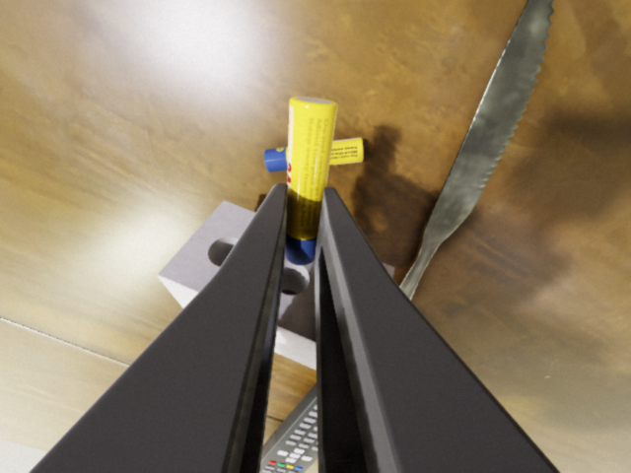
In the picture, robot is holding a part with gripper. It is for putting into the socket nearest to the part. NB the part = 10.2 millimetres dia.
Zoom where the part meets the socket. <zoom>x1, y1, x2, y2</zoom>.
<zoom>190, 100, 410, 320</zoom>
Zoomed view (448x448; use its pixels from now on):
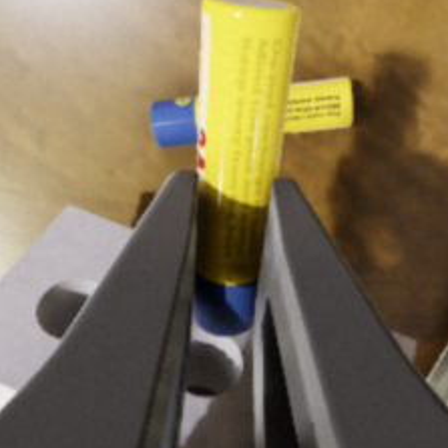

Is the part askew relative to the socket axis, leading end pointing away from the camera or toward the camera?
toward
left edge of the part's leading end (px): (192, 316)
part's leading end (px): (224, 320)
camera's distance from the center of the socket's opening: 8.8 cm

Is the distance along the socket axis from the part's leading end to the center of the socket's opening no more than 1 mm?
no
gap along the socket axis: 14.4 mm

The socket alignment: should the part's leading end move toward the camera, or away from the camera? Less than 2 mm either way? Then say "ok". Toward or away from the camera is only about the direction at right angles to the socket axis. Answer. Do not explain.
ok

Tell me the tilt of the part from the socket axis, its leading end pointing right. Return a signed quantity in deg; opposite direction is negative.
5
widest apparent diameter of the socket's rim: 75 px
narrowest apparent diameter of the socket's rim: 67 px
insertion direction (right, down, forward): [-0.17, 0.58, 0.80]
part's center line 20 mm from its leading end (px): (234, 207)
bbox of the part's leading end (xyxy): [191, 299, 256, 343]
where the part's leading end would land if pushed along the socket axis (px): (215, 361)
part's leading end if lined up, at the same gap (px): (213, 320)
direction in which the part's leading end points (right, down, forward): [-0.10, 0.80, 0.59]
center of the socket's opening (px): (205, 361)
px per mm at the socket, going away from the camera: 5.1
